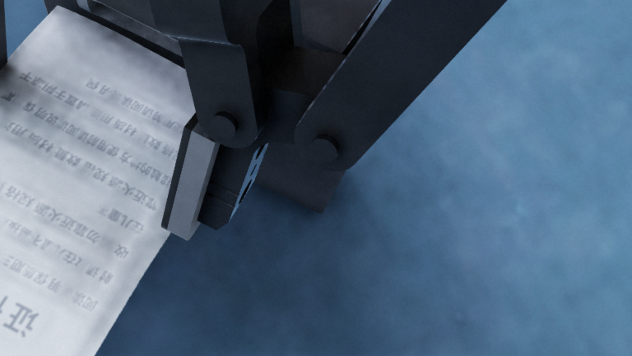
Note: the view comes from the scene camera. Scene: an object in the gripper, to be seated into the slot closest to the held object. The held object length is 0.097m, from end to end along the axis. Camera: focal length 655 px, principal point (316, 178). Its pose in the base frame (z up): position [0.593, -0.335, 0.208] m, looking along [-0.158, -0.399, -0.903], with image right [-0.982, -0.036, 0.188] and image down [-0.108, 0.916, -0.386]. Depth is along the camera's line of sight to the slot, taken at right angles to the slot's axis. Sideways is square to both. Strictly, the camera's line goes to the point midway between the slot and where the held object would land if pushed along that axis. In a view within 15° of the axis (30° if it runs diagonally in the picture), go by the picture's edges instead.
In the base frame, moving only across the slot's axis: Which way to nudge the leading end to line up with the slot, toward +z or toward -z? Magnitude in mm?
3.1 mm +z
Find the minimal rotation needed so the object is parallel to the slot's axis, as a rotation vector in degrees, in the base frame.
[1, 0, 1]
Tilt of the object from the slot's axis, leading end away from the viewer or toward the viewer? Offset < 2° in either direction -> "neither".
neither
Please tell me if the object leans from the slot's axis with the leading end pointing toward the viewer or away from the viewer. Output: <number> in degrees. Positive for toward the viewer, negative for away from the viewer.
1
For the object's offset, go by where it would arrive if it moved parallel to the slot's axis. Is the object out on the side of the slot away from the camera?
Yes
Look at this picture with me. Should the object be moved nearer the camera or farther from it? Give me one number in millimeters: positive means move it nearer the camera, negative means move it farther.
+5.9 mm
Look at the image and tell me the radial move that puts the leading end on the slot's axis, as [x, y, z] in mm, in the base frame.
[-9.1, 3.6, 3.1]
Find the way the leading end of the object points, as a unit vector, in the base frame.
[-0.38, -0.93, 0.01]
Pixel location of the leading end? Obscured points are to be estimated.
(151, 51)
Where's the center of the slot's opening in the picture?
(190, 53)
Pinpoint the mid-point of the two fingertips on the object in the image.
(80, 142)
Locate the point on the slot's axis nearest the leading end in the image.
(184, 61)
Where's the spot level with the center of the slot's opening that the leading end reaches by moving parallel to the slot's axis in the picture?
(156, 43)
